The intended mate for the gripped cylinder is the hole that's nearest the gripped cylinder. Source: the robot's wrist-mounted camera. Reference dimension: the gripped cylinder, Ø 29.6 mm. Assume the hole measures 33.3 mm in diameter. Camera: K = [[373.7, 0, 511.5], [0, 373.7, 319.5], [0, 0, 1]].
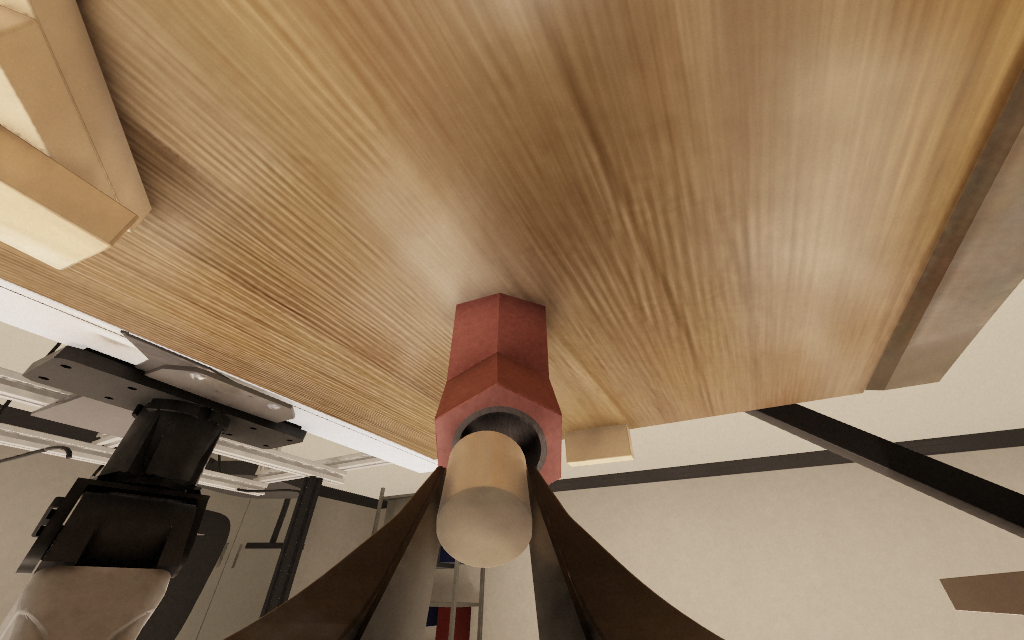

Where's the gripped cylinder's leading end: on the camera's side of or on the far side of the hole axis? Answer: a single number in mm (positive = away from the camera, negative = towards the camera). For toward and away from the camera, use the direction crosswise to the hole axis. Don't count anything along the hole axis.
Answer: +1.5
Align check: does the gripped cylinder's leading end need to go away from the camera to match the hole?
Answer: No
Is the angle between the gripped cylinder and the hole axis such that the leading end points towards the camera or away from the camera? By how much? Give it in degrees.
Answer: 0 degrees
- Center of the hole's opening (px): (499, 450)
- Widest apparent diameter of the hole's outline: 83 px
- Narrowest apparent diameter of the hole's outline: 74 px
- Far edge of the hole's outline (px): (499, 486)
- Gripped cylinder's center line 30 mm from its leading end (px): (484, 527)
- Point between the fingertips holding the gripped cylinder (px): (483, 473)
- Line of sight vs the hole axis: 33 degrees
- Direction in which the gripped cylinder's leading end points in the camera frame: [-0.03, -0.25, 0.97]
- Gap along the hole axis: 7.2 mm
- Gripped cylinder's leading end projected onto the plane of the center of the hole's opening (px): (487, 453)
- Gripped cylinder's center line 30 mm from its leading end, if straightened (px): (485, 527)
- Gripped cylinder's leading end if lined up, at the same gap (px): (499, 461)
